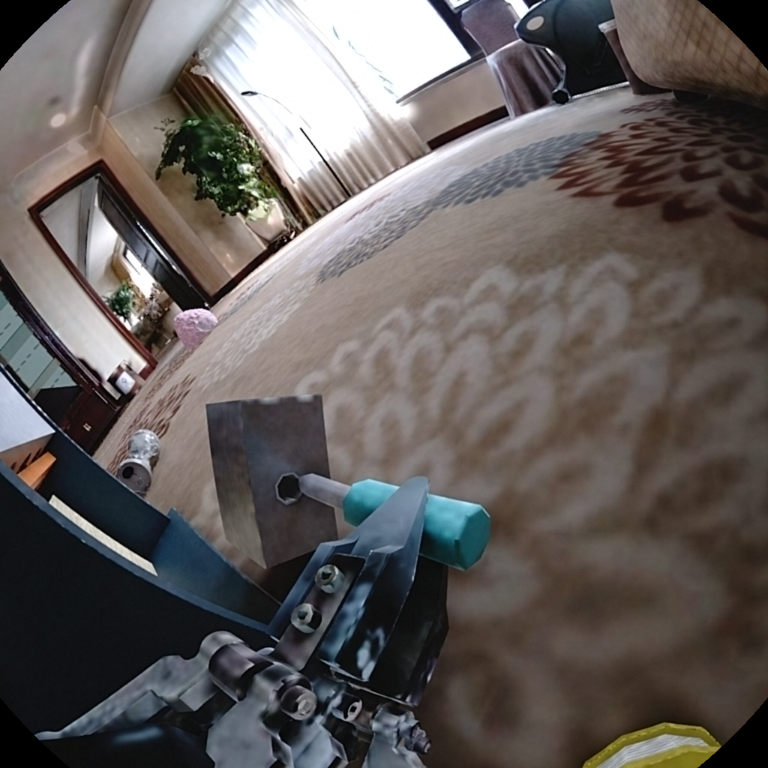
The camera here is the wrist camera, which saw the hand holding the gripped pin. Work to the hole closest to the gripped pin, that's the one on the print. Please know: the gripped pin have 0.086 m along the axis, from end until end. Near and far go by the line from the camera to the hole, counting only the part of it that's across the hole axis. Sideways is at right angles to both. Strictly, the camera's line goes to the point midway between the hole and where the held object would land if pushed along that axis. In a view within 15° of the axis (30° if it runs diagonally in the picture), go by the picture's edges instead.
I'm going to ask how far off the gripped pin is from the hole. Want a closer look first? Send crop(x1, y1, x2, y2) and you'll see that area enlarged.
crop(260, 430, 360, 530)
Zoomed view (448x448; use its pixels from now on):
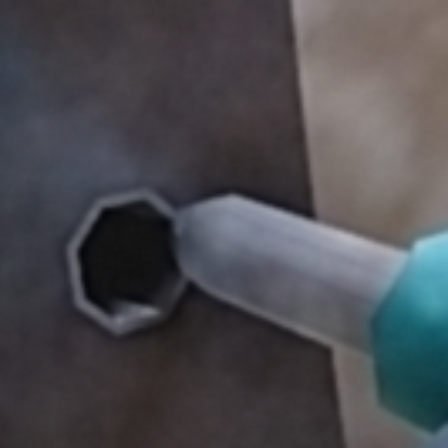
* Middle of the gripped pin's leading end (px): (189, 231)
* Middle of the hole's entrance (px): (131, 261)
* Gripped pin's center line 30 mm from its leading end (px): (374, 302)
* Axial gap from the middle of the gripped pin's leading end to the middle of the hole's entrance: 1.8 mm
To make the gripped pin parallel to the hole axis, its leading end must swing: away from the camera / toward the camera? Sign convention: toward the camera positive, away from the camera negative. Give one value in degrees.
2
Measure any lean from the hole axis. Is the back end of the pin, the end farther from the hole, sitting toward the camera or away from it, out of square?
Toward the camera
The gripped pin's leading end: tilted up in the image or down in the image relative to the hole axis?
Up
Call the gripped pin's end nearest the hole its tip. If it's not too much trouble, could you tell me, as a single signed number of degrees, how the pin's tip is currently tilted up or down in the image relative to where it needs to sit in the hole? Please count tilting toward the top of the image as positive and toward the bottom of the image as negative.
+5°
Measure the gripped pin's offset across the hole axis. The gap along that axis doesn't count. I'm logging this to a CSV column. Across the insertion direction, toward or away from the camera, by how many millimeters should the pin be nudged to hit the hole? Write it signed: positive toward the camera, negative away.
4.4
